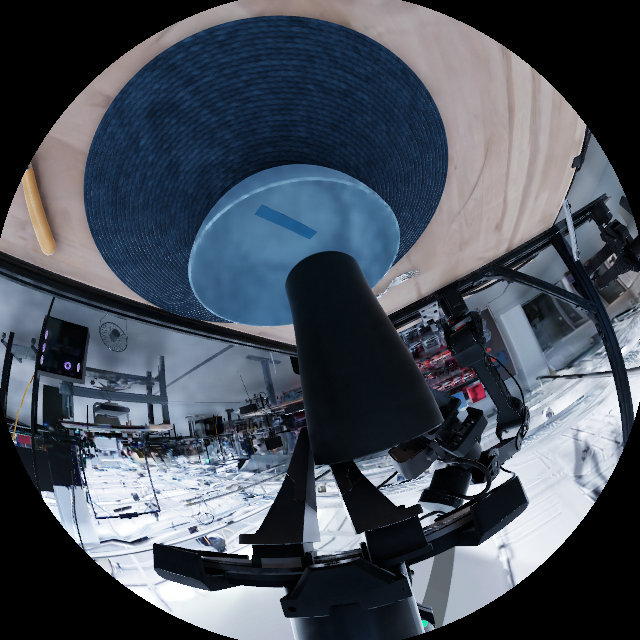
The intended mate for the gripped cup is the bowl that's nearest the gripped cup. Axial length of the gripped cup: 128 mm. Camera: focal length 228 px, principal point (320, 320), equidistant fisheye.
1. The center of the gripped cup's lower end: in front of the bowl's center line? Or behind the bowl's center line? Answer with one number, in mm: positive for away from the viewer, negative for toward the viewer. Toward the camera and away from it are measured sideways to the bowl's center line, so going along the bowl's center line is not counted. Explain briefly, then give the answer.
Leading end at (322, 278), bowl at (300, 275)
Gap along the axis ≈ 4.6 mm
Pushed straight in, it lands at (321, 274)
Its miss has a component of 4.9 px away from the viewer
Scale that way ≈ 0.73 px/mm
Offset = 4.9 / 0.73 = 6.7 mm
So: 6.7

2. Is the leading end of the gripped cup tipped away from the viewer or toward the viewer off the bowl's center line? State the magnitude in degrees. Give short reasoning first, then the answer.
If it were straight, the gripped cup would be seen about 56° from end-on
It's seen about 49° from end-on
Its tail end leans 56 - 49 = 7° toward the viewer, so its leading end points away from the viewer
So: away, 7°
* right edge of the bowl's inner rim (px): (397, 247)
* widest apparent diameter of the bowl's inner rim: 211 px
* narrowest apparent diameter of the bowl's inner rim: 137 px
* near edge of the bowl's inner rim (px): (266, 188)
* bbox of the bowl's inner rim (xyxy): [191, 180, 398, 325]
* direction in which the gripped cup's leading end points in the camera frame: [-0.25, -0.81, 0.52]
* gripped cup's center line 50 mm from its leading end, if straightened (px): (342, 335)
